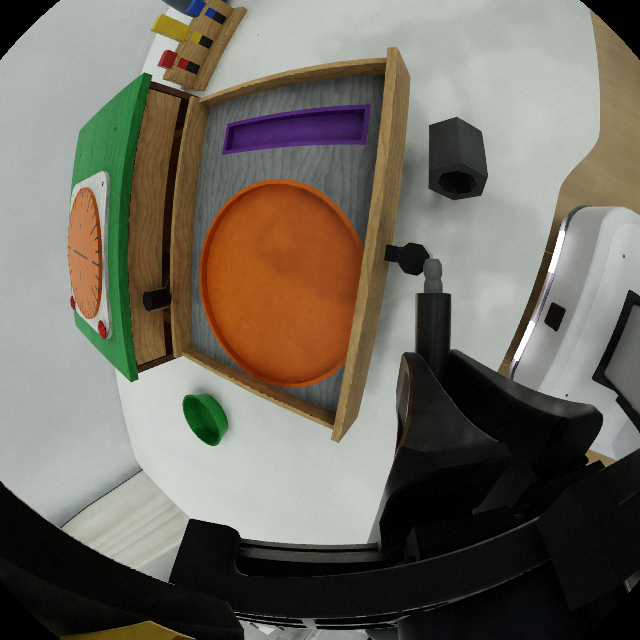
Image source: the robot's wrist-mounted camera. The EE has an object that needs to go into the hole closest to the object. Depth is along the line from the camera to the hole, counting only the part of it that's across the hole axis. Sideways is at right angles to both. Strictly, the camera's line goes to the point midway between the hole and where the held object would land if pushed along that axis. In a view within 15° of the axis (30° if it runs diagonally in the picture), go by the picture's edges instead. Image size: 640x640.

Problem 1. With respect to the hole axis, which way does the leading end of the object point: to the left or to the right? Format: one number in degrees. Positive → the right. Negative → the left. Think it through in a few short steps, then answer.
Leading end at (432, 259)
30 mm back along its center line: (432, 332)
If it were straight, that would be at (424, 331)
The difference has a component of 7.7 px to the right
At about 2.44 px/mm, that's 7.7 / 2.44 = 3.2 mm
Its back end leans asin(3.2 / 30) = 6° that way, so its leading end points to the left
=> -6
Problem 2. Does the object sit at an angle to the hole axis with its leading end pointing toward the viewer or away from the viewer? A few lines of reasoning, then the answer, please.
If it were straight, the object would be seen about 68° from end-on
It's seen about 81° from end-on
Its back end leans 81 - 68 = 13° away from the viewer, so its leading end points toward the viewer
=> toward
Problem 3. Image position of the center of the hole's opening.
(457, 183)
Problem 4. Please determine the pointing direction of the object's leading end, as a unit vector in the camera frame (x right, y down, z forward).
[0.00, -1.00, -0.05]
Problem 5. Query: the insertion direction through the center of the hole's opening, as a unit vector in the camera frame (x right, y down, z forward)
[0.18, -0.98, 0.11]
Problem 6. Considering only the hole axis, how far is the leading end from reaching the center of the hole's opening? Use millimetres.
42.5 mm
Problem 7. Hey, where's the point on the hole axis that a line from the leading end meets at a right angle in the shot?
(456, 265)
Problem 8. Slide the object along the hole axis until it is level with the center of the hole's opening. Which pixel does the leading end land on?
(435, 177)
